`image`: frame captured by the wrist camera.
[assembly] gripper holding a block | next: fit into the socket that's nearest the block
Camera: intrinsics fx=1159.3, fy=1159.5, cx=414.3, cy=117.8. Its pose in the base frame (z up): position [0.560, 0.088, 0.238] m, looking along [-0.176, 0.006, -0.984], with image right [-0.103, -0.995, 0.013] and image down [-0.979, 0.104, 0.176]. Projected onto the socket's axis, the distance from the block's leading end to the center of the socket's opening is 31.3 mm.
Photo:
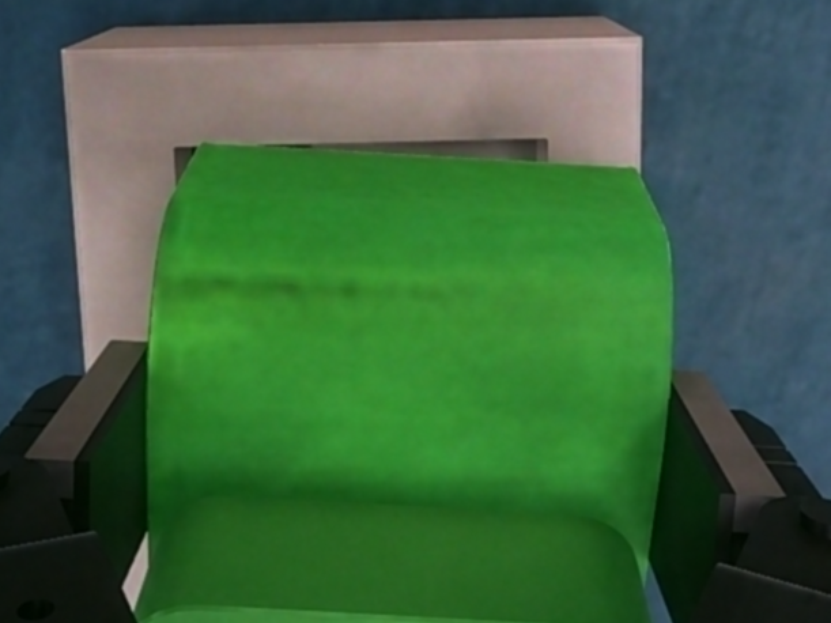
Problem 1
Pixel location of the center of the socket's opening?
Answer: (366, 321)
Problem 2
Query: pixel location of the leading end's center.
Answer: (406, 347)
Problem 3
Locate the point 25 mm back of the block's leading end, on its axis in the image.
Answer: (403, 443)
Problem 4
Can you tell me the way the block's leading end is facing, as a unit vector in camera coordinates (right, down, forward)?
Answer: [0.01, -0.32, 0.95]
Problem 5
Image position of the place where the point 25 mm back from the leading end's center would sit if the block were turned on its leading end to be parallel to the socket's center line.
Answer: (407, 418)
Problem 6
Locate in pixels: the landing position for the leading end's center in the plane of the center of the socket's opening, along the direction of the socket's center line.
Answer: (405, 282)
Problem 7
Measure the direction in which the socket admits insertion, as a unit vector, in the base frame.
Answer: [0.00, 0.00, -1.00]
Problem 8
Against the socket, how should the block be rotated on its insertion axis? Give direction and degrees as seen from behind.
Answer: Anticlockwise 5°
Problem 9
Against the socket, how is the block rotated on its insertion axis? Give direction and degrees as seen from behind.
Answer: Clockwise 5°
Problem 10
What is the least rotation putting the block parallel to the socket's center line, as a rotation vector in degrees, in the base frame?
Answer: [2, 8, 0]
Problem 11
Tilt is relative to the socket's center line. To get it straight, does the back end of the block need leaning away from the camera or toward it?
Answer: Toward the camera
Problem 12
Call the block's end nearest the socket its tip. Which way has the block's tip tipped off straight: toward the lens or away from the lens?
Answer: Toward the lens, by 8°.
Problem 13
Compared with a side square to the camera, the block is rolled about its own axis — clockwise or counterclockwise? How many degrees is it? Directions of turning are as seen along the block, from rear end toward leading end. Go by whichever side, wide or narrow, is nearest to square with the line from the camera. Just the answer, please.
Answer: 2 degrees clockwise
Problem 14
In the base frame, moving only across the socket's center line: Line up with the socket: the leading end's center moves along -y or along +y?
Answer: +y
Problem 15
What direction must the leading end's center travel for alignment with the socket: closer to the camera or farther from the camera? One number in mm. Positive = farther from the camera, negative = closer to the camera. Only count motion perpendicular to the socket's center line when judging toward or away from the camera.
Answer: 7.5
